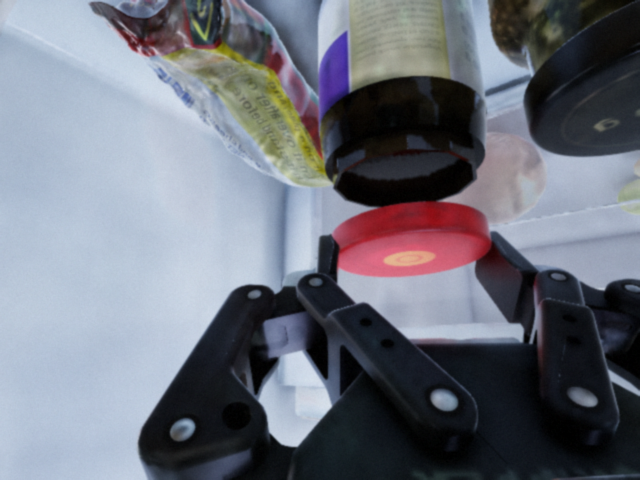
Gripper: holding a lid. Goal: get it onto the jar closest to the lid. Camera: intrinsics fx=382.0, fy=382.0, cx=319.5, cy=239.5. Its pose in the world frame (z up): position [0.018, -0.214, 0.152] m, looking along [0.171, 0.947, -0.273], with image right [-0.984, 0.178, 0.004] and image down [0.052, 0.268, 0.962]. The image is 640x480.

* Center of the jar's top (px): (403, 183)
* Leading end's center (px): (406, 234)
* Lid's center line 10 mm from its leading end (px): (408, 256)
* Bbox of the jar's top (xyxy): [334, 149, 477, 208]
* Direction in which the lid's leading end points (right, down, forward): [-0.03, -0.94, 0.34]
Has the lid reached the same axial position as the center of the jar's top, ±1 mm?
No
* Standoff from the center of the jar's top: 0.0182 m
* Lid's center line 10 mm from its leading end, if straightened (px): (407, 257)
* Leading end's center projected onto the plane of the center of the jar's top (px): (403, 194)
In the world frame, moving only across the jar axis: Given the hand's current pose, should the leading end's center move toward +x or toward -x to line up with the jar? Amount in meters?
+x, 0.0005 m
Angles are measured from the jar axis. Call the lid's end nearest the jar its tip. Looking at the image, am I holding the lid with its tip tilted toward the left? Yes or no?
Yes
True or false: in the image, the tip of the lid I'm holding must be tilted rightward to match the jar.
True
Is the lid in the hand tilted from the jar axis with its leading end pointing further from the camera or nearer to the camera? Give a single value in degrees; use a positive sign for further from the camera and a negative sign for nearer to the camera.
+4
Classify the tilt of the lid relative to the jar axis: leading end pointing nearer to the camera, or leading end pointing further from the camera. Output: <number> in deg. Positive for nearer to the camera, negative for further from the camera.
-4
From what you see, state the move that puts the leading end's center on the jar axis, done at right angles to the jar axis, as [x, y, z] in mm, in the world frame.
[0.5, -11.1, 0.0]
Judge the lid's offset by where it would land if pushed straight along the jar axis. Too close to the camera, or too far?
Too far.
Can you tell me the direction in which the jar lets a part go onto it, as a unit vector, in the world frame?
[0.00, 0.00, -1.00]
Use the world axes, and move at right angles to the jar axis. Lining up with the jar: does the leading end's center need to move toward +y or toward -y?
-y
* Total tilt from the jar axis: 4 degrees
